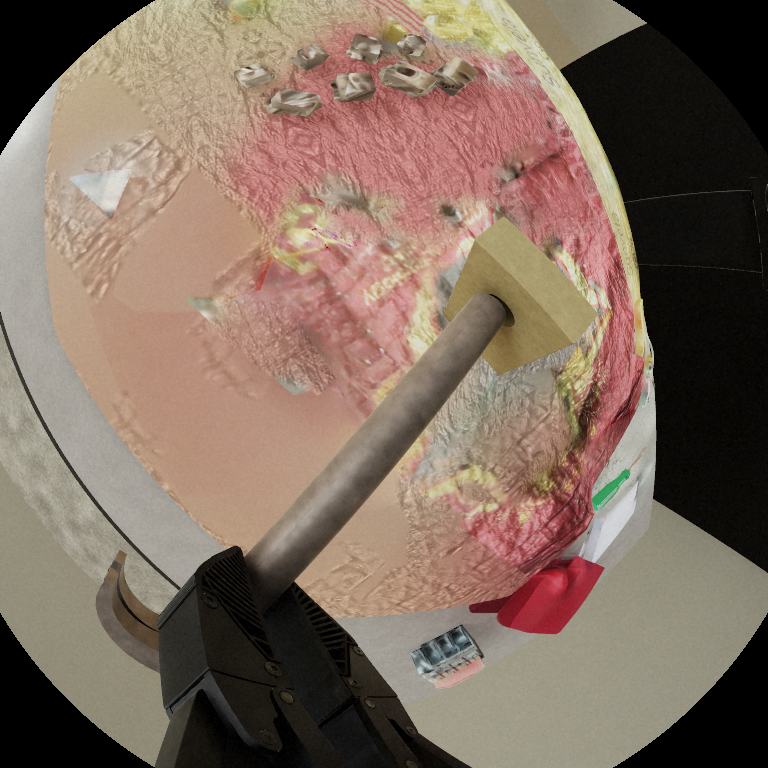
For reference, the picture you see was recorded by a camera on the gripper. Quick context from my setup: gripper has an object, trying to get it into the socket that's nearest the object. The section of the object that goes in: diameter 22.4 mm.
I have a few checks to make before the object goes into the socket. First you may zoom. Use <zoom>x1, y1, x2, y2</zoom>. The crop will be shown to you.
<zoom>330, 230, 530, 430</zoom>
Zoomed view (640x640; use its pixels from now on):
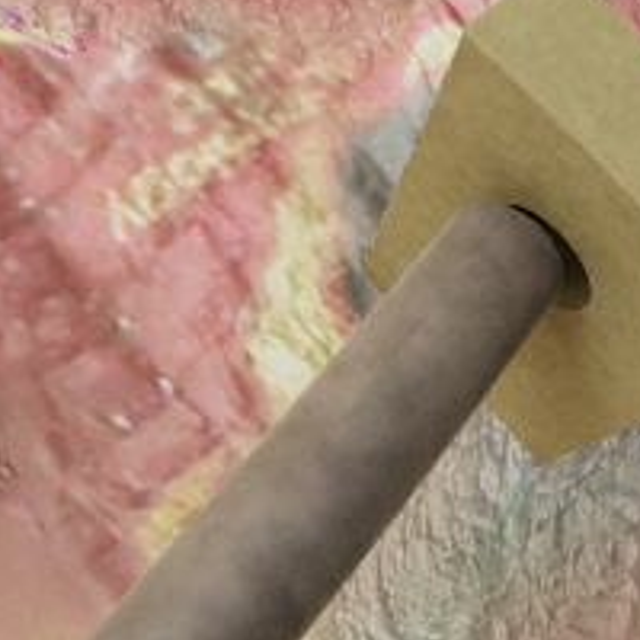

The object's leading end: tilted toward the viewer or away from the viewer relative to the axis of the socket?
away

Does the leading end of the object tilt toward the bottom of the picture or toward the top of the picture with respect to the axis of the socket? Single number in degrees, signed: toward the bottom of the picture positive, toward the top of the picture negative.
-7

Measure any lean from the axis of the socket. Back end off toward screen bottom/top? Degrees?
Toward screen bottom, 7°
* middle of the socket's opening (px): (539, 257)
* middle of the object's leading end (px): (505, 255)
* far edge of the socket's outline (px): (518, 276)
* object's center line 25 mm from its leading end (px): (432, 348)
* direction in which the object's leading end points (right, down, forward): [0.63, -0.71, 0.31]
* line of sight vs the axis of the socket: 63 degrees
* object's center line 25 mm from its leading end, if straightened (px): (406, 347)
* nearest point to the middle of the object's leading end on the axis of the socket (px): (518, 278)
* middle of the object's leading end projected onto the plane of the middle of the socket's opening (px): (527, 234)
